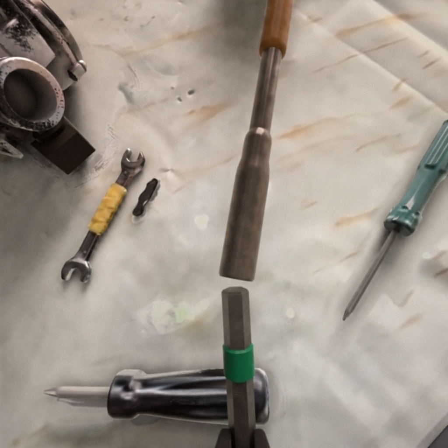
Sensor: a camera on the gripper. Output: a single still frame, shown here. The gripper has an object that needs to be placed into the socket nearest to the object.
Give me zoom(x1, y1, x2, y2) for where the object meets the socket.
zoom(160, 260, 290, 390)
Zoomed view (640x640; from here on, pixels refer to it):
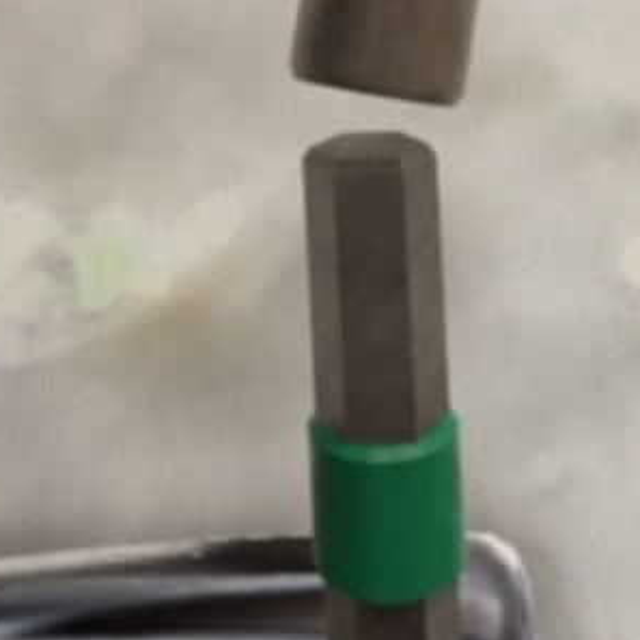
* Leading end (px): (368, 144)
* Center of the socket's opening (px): (374, 92)
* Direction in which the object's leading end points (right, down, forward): [-0.05, -1.00, 0.00]
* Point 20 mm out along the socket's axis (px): (325, 397)
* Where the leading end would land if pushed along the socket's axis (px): (376, 92)
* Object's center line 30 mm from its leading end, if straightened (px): (293, 619)
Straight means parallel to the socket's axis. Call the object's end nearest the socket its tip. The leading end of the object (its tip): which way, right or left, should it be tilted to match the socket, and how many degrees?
Right, 12°
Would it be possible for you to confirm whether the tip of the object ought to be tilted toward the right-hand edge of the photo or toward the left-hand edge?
It ought to be tilted toward the right-hand edge.
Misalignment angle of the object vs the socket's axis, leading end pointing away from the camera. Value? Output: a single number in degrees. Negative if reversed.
-11
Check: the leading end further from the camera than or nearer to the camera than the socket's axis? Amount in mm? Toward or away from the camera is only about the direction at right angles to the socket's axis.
Can't tell exactly from this view: probably between 12 mm nearer and 4 mm further. A closer look or another angle would help.
